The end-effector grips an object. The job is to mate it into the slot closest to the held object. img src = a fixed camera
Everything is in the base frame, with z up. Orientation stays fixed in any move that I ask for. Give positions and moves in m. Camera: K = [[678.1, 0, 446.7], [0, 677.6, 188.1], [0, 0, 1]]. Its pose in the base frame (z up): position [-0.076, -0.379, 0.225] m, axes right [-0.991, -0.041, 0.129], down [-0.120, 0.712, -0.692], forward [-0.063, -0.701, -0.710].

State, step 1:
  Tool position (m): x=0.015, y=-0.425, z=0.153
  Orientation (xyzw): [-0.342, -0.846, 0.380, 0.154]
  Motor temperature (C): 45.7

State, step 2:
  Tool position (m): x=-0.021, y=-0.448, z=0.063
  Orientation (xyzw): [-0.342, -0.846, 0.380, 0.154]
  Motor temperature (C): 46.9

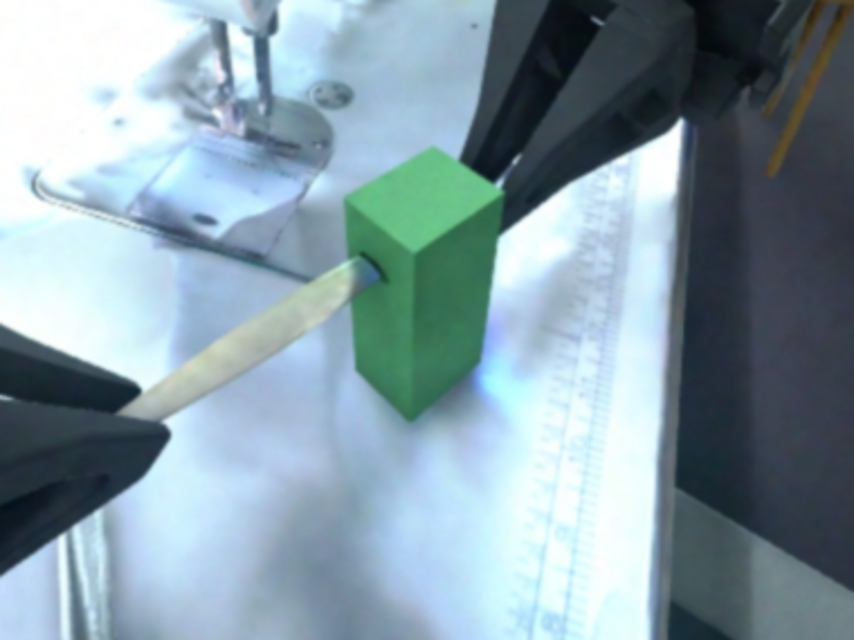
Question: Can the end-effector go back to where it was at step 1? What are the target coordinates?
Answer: x=0.015, y=-0.425, z=0.153
